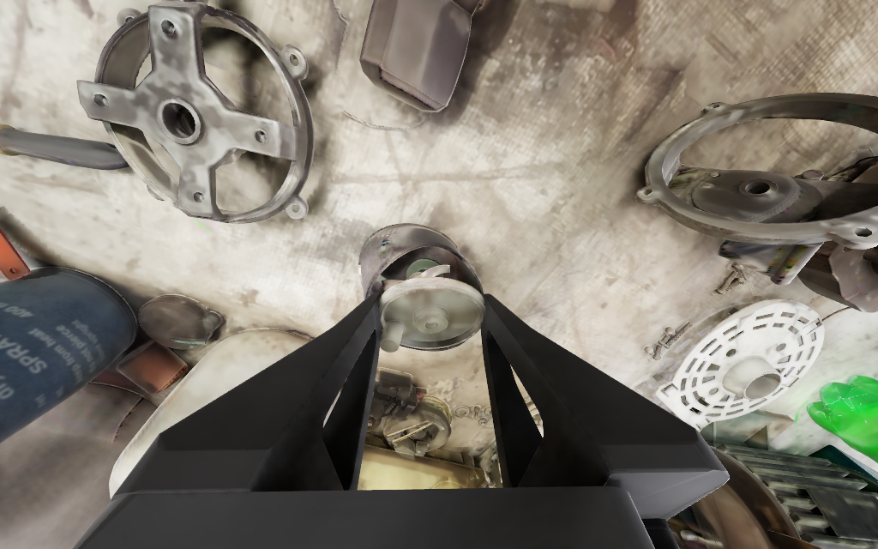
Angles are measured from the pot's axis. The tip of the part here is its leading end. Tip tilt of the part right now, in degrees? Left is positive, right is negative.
-2°

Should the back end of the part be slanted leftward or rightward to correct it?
It should be slanted rightward.

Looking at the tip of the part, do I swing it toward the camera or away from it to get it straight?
Away

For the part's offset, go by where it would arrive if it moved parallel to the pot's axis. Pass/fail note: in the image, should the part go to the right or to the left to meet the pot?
To the left

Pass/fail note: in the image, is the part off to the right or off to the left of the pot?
Off to the right

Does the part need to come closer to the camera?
No.

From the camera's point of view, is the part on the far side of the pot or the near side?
The near side
